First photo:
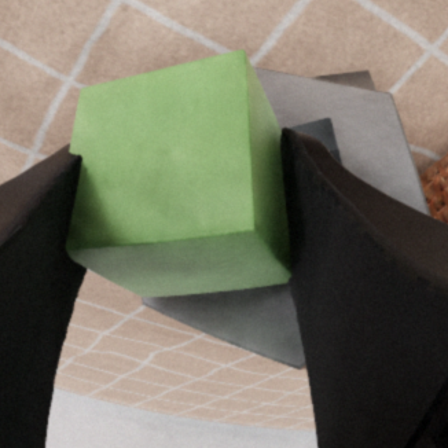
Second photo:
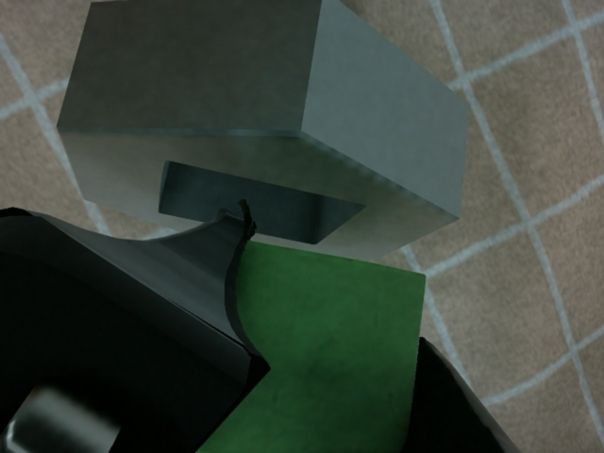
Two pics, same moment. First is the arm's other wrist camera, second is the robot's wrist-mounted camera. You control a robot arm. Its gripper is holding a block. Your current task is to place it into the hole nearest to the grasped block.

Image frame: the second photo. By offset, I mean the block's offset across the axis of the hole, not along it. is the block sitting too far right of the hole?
yes
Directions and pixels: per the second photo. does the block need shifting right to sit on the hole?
no
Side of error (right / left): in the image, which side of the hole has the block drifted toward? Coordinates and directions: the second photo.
Right
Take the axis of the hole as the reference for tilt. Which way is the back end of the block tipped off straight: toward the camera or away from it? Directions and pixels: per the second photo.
The back end is tipped away from the camera.
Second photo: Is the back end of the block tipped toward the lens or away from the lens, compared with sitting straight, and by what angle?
Away from the lens, 5°
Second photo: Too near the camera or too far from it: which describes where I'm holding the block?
Too near the camera.
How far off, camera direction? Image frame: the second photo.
3 mm too close to the camera.
